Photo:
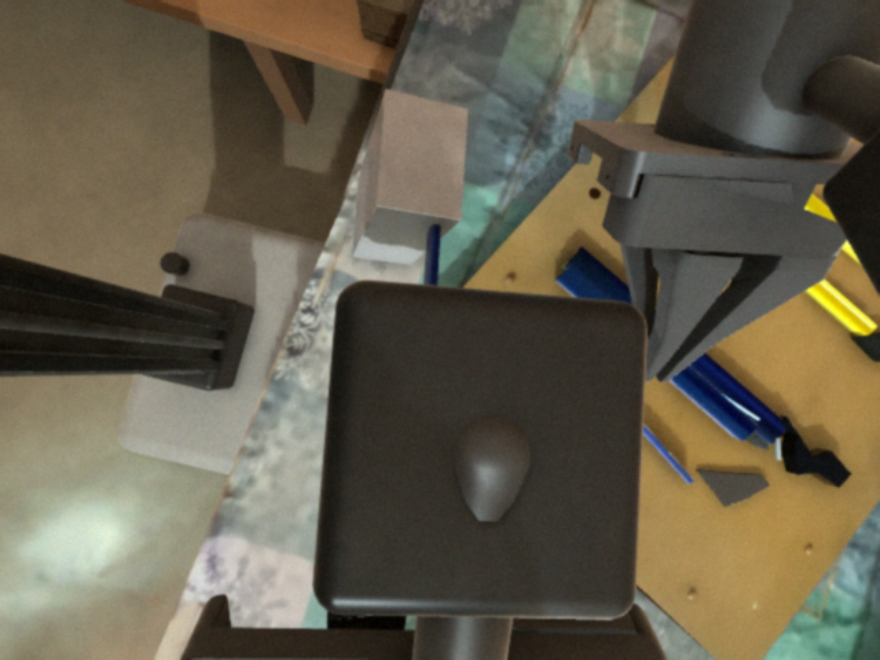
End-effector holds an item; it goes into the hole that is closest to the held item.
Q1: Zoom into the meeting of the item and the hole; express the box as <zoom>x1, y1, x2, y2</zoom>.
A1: <zoom>360, 160, 500, 300</zoom>
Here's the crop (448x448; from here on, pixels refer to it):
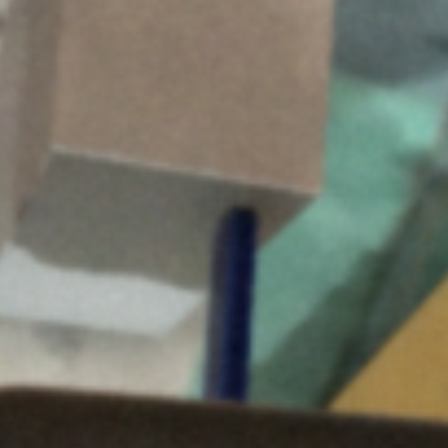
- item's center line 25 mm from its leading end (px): [226, 373]
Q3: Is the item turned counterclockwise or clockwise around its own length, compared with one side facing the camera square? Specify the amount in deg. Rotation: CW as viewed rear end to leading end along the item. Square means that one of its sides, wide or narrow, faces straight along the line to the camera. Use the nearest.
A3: Unclear from this view: probably between 46° clockwise and 10° clockwise. I'd look again from closer, or from another side.
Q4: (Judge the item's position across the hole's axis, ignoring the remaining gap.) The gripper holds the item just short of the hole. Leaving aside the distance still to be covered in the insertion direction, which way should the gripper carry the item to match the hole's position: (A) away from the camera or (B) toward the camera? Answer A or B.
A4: A
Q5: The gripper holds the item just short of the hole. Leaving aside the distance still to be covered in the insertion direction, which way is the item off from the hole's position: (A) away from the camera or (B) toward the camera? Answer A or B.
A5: B
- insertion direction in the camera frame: [0.06, -0.99, 0.09]
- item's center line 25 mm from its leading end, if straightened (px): [225, 380]
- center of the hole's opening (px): [244, 219]
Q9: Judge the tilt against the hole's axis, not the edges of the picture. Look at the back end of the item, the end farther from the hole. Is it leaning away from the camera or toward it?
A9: Toward it
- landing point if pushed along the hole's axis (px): [236, 210]
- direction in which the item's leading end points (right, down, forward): [0.05, -0.97, 0.25]
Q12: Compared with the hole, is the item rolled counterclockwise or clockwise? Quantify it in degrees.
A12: Can't tell exactly from this view: probably between 14° clockwise and 22° counterclockwise. A closer look or another angle would help.
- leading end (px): [235, 222]
